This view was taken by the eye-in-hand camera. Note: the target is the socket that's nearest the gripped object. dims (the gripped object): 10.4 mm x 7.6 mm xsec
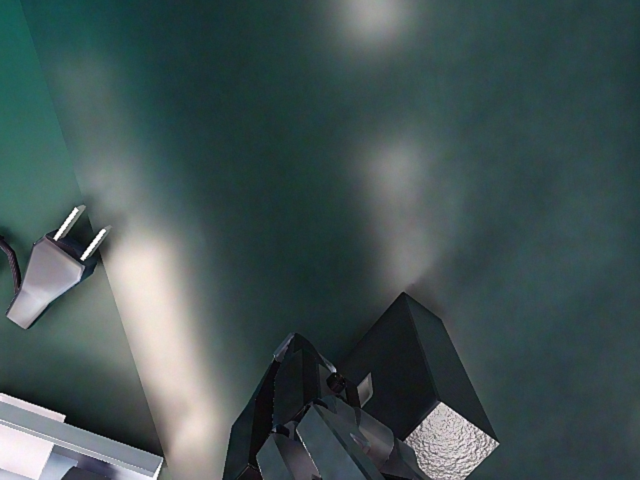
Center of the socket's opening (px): (355, 401)
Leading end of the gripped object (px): (326, 379)
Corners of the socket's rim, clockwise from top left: (367, 377), (369, 396), (342, 426), (342, 405)
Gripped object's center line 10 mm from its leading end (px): (304, 361)
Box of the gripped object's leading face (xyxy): [315, 365, 337, 394]
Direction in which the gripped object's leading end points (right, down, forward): [0.76, 0.64, 0.10]
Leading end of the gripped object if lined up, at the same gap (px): (324, 379)
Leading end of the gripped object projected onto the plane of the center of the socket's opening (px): (357, 401)

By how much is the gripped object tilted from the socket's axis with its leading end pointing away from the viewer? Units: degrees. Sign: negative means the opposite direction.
-1

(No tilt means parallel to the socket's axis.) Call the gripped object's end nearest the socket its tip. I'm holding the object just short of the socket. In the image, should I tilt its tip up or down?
Up

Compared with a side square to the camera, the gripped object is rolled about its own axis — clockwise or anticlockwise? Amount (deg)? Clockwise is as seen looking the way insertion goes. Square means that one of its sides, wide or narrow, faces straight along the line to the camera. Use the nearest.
6° clockwise

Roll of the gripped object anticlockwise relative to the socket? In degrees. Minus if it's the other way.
19
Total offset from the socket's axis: 2 mm
